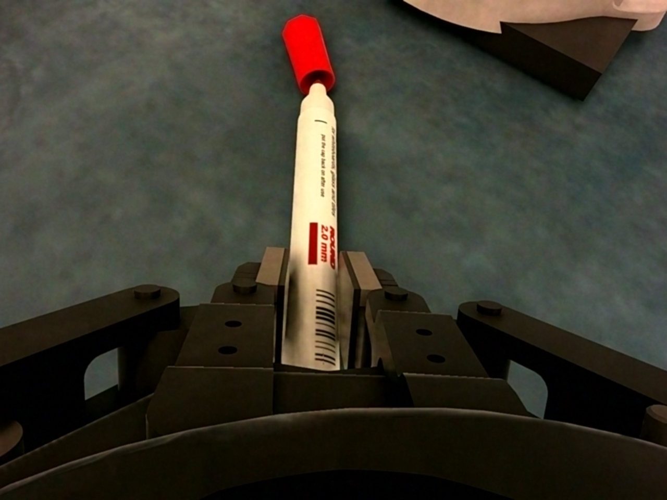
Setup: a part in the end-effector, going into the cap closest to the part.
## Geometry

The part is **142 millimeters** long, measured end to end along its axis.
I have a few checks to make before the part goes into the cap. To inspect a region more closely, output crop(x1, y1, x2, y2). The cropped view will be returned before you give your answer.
crop(270, 30, 370, 130)
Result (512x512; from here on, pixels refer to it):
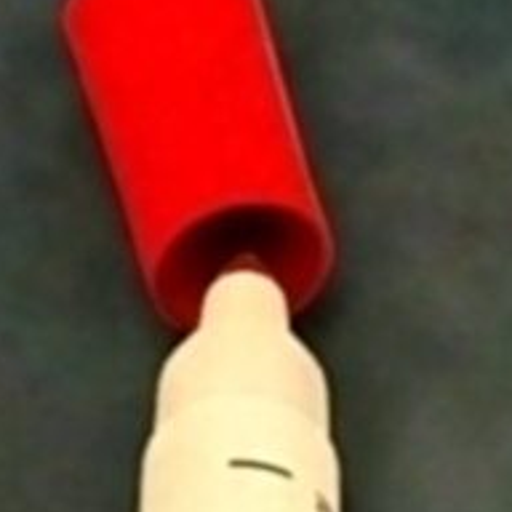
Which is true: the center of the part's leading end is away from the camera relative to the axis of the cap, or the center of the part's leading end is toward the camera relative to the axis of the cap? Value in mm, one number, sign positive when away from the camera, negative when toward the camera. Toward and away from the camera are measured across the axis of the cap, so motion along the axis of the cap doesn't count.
-2.3
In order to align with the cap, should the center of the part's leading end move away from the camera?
yes
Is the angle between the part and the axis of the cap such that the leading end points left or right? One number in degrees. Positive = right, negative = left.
11
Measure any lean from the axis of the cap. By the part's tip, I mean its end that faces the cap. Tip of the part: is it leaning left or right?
Right.
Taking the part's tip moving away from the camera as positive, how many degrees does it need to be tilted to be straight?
-12°
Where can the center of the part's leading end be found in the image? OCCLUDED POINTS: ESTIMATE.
x=246, y=261
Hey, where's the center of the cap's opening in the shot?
x=241, y=269
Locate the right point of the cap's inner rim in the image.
x=319, y=243
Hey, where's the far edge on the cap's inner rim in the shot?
x=258, y=325
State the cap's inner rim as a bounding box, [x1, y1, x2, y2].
[160, 205, 321, 330]
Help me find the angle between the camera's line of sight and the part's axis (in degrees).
35 degrees
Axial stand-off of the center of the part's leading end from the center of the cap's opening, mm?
1.5 mm
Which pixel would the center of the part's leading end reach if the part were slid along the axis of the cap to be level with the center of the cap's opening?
x=241, y=247
